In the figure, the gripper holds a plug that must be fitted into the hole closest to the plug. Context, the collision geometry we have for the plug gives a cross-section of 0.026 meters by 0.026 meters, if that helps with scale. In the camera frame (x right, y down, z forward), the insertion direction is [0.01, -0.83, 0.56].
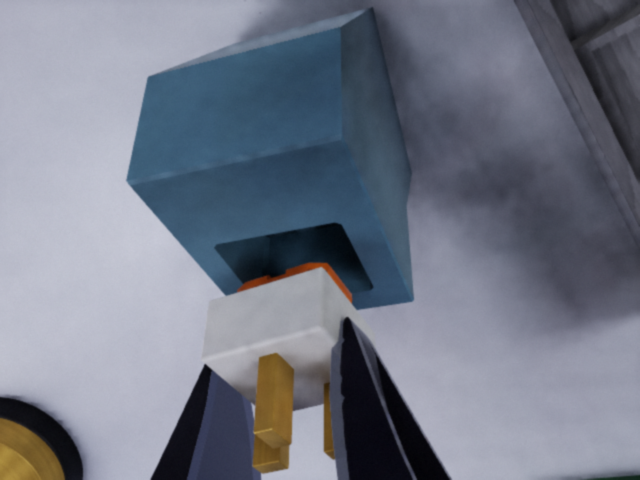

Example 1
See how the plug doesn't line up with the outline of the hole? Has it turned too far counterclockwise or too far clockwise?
counterclockwise
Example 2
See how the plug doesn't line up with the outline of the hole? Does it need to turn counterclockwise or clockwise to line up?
clockwise
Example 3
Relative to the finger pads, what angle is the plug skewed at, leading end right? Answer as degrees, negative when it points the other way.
0
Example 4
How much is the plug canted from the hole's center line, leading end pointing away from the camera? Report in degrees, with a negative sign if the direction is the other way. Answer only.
6
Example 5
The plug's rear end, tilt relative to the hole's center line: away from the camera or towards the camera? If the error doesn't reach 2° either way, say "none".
towards
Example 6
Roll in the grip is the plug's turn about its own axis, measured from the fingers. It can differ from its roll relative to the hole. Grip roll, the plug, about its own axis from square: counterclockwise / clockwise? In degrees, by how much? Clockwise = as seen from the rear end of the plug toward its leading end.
0°
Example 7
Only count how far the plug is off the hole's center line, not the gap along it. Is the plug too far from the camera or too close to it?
Too far from the camera, by 3 mm.
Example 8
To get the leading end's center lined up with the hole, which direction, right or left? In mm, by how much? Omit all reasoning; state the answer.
0 mm
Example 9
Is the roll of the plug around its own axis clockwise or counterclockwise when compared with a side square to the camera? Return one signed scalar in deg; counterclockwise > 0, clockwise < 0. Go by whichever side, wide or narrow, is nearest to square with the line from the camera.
29
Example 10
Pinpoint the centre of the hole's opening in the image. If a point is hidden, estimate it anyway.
[297, 268]
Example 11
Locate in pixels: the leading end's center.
[294, 291]
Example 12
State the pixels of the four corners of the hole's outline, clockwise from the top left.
[211, 245], [340, 221], [375, 289], [261, 307]
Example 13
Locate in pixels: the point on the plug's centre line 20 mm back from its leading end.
[291, 374]
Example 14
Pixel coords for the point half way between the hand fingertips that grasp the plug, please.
[293, 347]
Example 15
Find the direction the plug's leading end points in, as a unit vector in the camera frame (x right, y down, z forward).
[0.01, -0.76, 0.65]
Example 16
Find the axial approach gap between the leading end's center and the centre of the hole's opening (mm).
4 mm
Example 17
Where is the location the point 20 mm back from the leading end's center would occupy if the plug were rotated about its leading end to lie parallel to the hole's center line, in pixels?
[292, 379]
